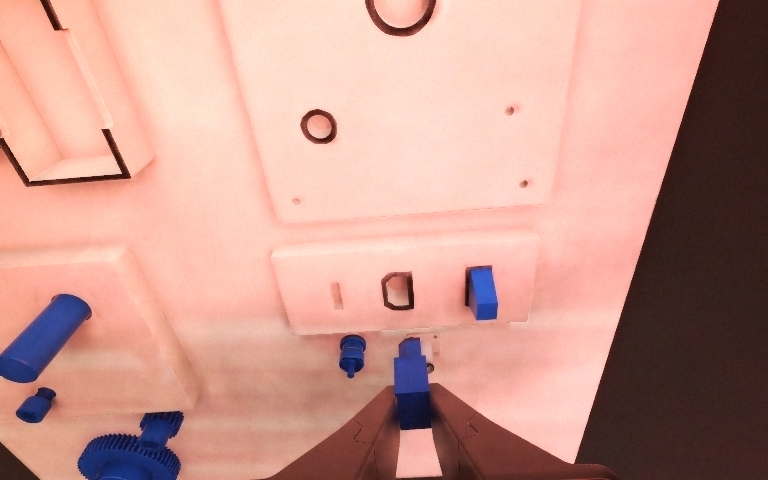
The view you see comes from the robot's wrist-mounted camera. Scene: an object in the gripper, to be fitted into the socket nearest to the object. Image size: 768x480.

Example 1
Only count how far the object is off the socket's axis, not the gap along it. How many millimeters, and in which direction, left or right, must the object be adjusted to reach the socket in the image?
4.1 mm, left

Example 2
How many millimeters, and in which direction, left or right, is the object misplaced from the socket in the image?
4.1 mm, right

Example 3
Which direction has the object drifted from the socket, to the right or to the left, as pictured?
It has drifted to the right.

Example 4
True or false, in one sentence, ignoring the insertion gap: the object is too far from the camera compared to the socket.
True, it is too far from the camera.

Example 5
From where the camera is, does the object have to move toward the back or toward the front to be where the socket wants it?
front

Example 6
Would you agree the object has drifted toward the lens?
No
